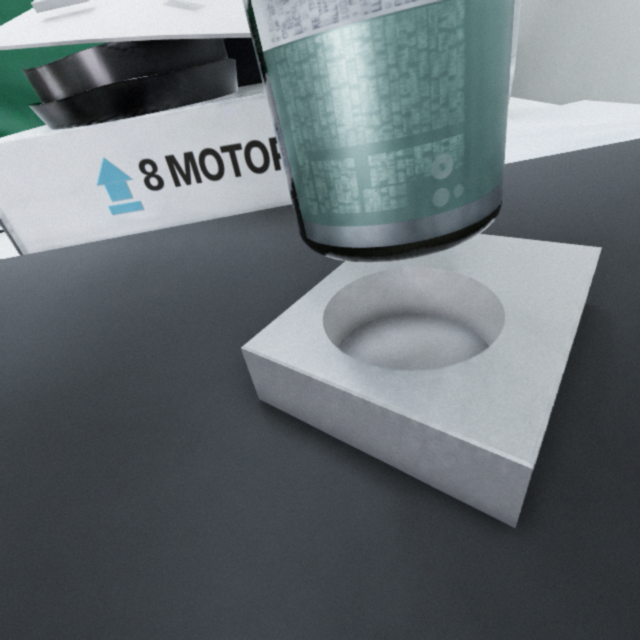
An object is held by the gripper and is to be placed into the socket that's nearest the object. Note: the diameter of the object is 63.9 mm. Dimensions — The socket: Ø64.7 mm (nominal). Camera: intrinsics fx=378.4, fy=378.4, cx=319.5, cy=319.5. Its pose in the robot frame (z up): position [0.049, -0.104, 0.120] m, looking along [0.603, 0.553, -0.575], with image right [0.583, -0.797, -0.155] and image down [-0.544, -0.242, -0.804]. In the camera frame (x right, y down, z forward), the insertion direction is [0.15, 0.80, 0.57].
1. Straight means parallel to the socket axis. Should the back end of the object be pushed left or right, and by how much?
Right, 3°
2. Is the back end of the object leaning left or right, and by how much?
Left, 3°
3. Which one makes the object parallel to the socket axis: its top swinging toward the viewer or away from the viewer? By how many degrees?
1° toward
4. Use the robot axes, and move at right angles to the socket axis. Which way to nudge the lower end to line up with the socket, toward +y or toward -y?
-y
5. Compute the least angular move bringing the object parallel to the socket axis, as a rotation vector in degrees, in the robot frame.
[3, 0, 0]
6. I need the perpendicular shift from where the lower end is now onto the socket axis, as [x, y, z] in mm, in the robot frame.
[-2.2, -5.1, 0.0]
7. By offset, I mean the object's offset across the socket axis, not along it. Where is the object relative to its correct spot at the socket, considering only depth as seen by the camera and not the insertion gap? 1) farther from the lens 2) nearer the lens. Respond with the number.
1
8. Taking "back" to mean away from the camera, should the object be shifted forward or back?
forward
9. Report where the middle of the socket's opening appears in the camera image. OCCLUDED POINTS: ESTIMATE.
(408, 309)
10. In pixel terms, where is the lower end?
(395, 223)
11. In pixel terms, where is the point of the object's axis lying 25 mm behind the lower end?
(387, 143)
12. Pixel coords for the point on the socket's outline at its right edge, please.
(502, 306)
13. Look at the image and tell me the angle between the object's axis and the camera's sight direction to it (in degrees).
69
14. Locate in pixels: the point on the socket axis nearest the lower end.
(406, 227)
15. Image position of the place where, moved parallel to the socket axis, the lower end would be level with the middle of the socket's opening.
(398, 303)
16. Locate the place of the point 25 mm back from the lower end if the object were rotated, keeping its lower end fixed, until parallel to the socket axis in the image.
(392, 143)
